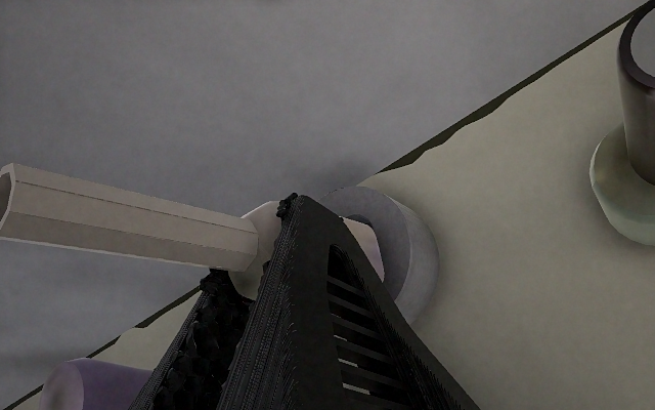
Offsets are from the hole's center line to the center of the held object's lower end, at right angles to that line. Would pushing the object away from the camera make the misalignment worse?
No
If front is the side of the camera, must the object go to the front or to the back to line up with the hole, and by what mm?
To the back, 6.4 mm.
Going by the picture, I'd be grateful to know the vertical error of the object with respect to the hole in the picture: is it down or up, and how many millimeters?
Down, 2.0 mm
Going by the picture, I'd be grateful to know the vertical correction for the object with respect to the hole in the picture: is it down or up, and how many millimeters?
Up, 2.0 mm
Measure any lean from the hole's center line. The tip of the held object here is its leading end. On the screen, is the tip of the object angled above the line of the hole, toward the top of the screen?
Yes
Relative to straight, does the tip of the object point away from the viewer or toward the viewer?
toward
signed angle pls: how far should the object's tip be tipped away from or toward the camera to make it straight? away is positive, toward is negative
+5°
